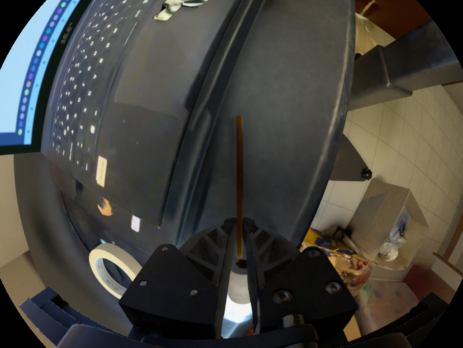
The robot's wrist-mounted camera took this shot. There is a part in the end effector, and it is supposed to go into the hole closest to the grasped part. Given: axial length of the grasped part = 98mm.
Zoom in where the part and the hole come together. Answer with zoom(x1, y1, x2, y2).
zoom(180, 190, 280, 290)
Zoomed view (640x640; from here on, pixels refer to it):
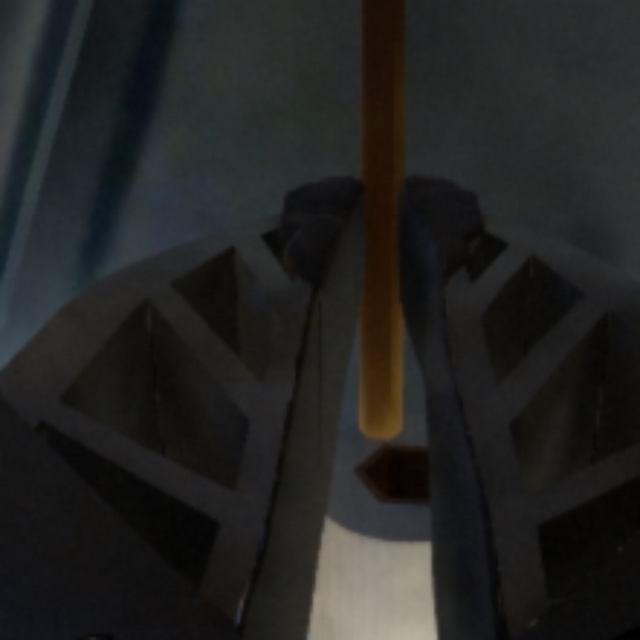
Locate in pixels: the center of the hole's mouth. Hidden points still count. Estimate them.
(409, 474)
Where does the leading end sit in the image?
(380, 429)
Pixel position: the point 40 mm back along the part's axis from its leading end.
(383, 90)
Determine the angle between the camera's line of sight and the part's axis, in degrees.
60 degrees
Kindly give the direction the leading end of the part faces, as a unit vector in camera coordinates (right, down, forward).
[0.01, 1.00, 0.05]
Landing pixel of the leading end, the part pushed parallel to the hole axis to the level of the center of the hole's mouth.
(380, 482)
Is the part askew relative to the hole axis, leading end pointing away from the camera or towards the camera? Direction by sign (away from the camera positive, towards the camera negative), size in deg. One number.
-7
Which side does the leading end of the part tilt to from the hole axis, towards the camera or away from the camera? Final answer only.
Towards
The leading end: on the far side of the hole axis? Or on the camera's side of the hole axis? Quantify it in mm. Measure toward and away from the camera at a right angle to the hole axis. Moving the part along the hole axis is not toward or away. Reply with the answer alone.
Camera's side, 1.7 mm
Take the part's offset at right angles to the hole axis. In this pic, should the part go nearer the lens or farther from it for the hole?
Farther
